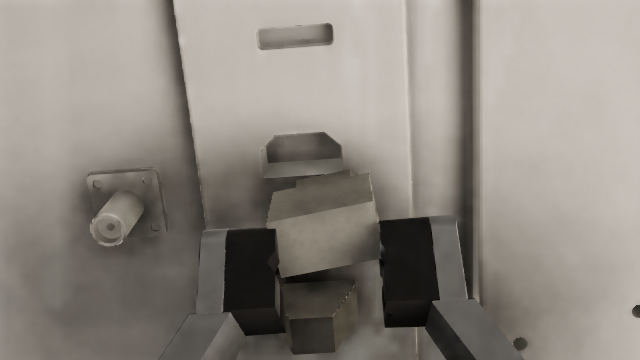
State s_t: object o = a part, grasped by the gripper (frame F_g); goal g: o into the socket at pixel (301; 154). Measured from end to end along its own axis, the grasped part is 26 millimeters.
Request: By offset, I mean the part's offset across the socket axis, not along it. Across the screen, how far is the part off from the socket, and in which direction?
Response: 6 mm to the right
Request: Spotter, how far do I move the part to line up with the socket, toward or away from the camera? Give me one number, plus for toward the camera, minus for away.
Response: +7 mm
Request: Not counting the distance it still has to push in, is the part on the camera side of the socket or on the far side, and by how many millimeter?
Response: On the far side, 7 mm.
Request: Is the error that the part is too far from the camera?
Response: Yes
